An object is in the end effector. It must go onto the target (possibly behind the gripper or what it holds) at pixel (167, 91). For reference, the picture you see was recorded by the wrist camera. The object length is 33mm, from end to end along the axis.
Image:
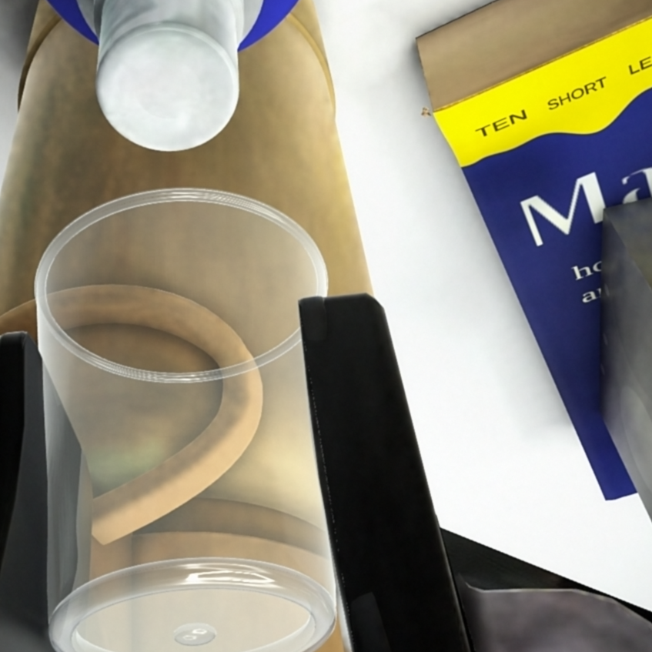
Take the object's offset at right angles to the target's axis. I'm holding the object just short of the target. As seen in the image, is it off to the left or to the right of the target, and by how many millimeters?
To the right, 2 mm
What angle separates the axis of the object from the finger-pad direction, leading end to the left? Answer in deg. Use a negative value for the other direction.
0
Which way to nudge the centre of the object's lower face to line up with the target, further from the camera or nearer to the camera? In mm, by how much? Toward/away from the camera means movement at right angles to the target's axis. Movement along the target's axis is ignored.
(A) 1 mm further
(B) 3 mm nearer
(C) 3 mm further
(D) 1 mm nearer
D
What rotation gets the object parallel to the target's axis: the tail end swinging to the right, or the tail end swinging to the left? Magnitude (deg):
1 deg left
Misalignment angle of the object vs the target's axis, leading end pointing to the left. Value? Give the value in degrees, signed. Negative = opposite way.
1
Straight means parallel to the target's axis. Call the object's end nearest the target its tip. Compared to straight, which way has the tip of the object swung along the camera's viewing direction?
Toward the camera
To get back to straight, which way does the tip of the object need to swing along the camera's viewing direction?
Away from the camera
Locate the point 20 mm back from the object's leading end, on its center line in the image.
(189, 478)
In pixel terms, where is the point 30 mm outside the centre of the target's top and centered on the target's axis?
(165, 250)
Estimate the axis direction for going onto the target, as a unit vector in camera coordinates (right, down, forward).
[-0.06, -0.69, 0.72]
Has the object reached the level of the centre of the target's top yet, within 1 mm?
No
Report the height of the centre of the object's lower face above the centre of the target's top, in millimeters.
35
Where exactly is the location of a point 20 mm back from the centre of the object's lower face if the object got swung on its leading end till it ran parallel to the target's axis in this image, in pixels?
(184, 461)
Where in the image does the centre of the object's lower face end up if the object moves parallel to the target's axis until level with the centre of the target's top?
(182, 100)
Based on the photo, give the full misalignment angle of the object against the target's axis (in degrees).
7
